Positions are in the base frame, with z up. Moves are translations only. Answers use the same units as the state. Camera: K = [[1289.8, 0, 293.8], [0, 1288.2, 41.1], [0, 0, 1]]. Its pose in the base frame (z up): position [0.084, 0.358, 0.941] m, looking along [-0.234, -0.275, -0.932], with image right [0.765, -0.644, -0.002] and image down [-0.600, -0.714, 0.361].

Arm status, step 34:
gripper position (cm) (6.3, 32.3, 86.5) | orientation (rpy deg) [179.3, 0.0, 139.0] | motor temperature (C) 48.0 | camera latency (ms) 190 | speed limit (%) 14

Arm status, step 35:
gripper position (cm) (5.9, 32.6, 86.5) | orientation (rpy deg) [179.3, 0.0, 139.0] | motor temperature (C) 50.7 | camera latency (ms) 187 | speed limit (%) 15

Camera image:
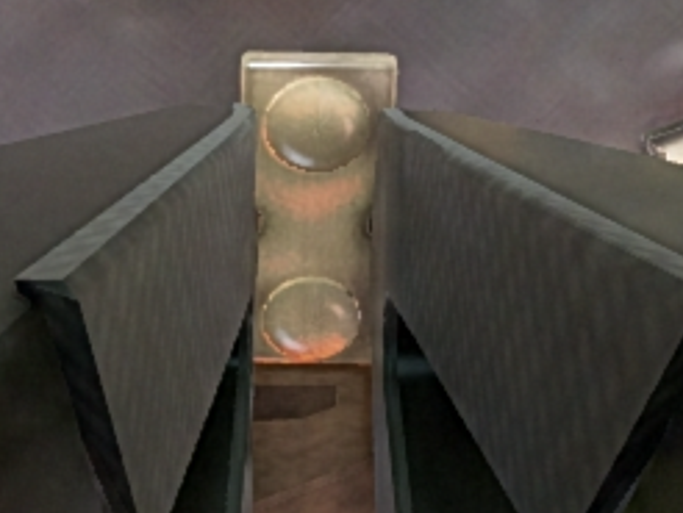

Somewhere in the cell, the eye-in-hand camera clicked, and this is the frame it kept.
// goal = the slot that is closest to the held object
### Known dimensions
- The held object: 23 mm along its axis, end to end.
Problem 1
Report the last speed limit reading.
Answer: 15%
